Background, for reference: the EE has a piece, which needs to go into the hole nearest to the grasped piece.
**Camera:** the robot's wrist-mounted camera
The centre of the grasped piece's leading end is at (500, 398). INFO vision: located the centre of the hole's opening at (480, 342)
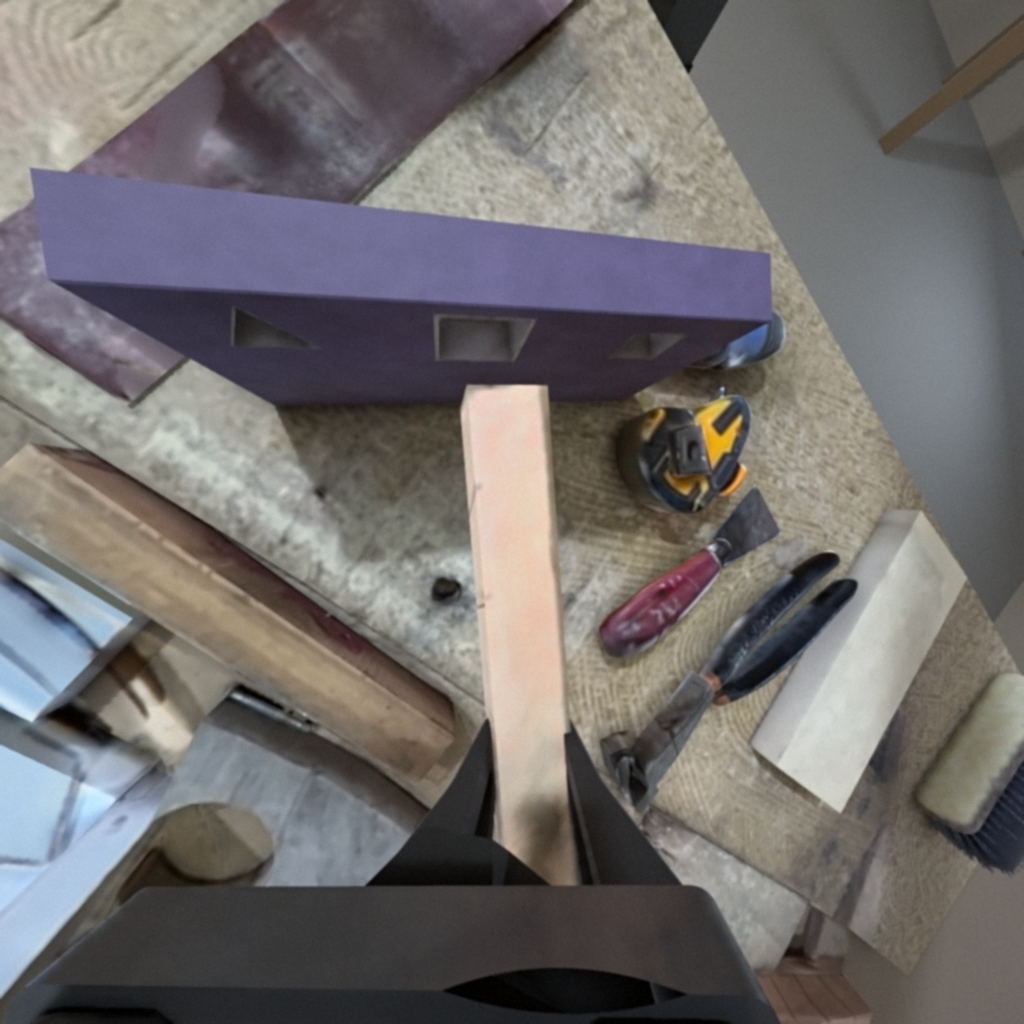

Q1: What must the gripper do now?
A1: Shift the piece 5 mm left and 10 mm farther from the camera. Then slide it straight in.
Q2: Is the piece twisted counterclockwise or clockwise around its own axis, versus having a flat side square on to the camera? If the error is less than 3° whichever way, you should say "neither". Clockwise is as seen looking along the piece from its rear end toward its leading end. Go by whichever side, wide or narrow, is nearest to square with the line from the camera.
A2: Clockwise
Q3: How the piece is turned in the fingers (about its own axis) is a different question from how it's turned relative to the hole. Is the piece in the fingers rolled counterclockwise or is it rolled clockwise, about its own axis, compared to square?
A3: Clockwise
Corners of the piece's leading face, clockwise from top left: (466, 384), (547, 385), (524, 408), (460, 409)
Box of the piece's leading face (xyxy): [460, 384, 547, 409]
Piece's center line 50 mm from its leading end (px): (510, 538)
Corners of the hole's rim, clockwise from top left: (438, 316), (531, 321), (511, 360), (439, 359)
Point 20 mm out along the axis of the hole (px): (485, 395)
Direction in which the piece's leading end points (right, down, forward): [-0.08, -1.00, -0.06]
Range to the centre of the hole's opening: 13.6 cm
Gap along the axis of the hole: 25 mm
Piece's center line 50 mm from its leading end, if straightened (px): (511, 538)
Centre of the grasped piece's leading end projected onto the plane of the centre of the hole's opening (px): (494, 327)
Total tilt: 0°
